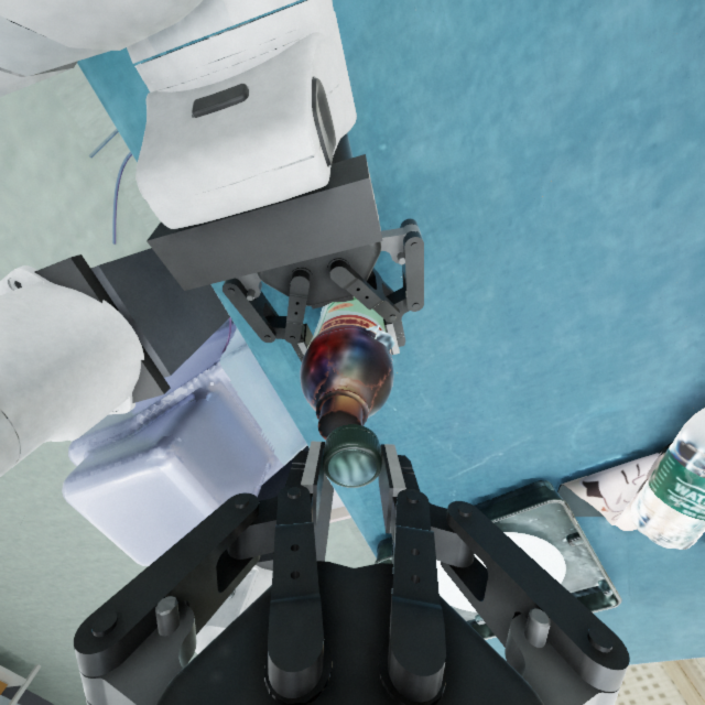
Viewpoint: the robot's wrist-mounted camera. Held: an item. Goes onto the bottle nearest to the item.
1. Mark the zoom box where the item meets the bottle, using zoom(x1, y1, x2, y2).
zoom(300, 370, 420, 490)
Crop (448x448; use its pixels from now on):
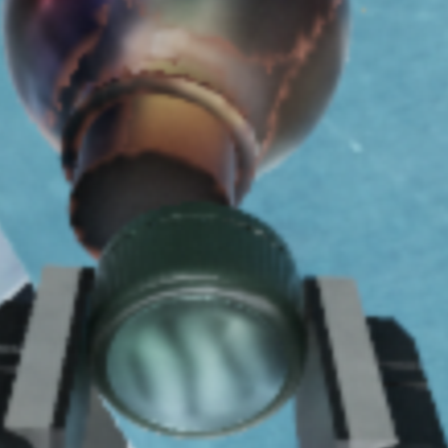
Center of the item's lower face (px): [196, 282]
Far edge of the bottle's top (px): [144, 279]
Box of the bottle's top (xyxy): [67, 148, 232, 279]
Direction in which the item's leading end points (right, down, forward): [0.00, -0.45, 0.89]
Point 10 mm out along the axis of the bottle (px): [144, 260]
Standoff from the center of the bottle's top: 0.0164 m
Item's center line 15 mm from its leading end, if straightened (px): [190, 363]
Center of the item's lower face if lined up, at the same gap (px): [139, 291]
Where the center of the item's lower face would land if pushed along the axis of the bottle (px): [203, 206]
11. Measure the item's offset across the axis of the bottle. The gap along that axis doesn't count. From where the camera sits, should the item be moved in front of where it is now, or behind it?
behind
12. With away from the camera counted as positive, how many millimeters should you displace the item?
2.9 mm
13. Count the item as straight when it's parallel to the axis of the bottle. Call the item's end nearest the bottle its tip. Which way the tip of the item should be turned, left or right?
It should be turned to the right.
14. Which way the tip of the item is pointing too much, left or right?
It points too much to the left.
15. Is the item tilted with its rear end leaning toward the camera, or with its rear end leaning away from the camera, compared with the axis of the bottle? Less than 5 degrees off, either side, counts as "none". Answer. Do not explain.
none
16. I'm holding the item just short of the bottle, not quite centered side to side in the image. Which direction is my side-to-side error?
Rightward.
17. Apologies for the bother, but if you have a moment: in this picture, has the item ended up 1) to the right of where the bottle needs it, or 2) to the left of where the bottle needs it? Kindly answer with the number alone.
1
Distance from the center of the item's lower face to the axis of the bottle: 0.0083 m
